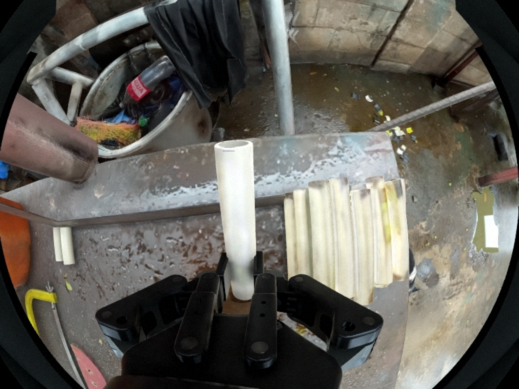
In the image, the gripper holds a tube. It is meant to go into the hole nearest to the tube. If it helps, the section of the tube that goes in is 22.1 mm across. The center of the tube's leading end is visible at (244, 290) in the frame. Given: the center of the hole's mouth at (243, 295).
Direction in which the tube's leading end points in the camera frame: [0.02, 0.90, 0.43]
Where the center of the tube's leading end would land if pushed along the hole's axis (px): (245, 297)
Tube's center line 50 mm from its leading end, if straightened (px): (240, 237)
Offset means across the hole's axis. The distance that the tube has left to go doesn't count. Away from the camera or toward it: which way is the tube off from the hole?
toward
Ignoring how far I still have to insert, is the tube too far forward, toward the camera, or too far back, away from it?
It's too far forward.
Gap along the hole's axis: 7.8 mm
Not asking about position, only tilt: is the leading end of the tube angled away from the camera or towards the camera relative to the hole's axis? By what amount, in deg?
Away, 21.8°
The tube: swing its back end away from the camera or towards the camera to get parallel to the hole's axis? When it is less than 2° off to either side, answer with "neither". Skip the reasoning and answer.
Away
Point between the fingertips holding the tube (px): (242, 263)
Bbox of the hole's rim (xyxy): [228, 288, 258, 303]
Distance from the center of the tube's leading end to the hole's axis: 5.7 mm
